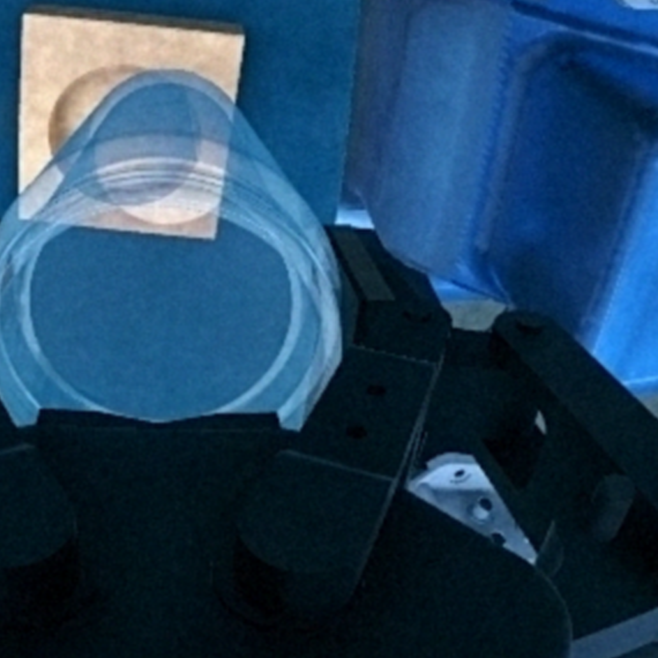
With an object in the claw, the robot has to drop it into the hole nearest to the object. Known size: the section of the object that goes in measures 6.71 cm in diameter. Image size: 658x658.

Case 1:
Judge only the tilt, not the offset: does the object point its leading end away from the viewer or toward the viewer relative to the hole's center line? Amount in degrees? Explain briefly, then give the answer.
If it were straight, the object would be seen about 25° from end-on
It's seen about 11° from end-on
Its back end leans 25 - 11 = 14° toward the viewer, so its leading end points away from the viewer
Answer: away, 14 deg

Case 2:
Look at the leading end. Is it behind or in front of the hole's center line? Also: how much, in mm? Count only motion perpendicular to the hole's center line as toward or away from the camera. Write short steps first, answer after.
Leading end at x=167, y=147, hole at x=124, y=138
Gap along the axis ≈ 18.8 mm
Pushed straight in, it lands at x=168, y=129
Its miss has a component of 15.0 px toward the viewer
Scale that way ≈ 2.05 px/mm
Offset = 15.0 / 2.05 = 7.3 mm
Answer: in front, 7.3 mm
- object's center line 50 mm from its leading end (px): x=166, y=173
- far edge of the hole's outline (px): x=116, y=205
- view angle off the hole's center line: 25 deg
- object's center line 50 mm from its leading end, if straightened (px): x=163, y=206
